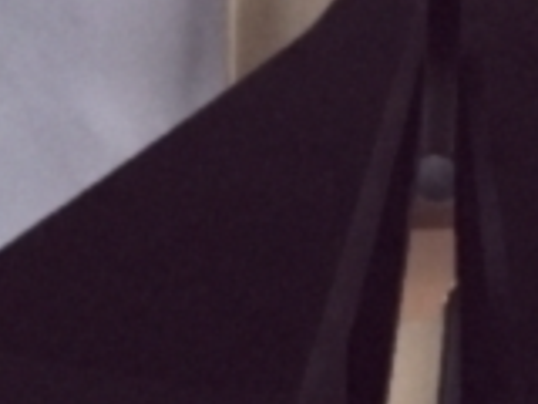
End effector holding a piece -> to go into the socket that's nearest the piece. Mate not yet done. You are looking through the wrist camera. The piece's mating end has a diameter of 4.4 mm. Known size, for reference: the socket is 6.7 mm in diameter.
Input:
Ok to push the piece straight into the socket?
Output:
No. Swing the piece's back end 6.6 degrees to the right, pivoting on its leading end. Shift the piece 0.9 mm to the right and 2.8 mm toward the viewer. Then slide it straight in.

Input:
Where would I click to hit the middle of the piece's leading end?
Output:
(439, 144)

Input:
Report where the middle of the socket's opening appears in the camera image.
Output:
(436, 178)

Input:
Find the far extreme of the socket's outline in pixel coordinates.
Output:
(443, 157)

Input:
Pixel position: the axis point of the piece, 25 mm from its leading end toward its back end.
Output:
(444, 35)

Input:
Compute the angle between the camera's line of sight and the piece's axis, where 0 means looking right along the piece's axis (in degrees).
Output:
28.2 degrees

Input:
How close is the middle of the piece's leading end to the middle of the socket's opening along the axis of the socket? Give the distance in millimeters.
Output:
3.9 mm

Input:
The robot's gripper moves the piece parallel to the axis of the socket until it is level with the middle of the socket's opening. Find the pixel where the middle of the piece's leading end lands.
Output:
(435, 158)

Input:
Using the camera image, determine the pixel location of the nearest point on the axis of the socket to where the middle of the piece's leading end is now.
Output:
(440, 165)
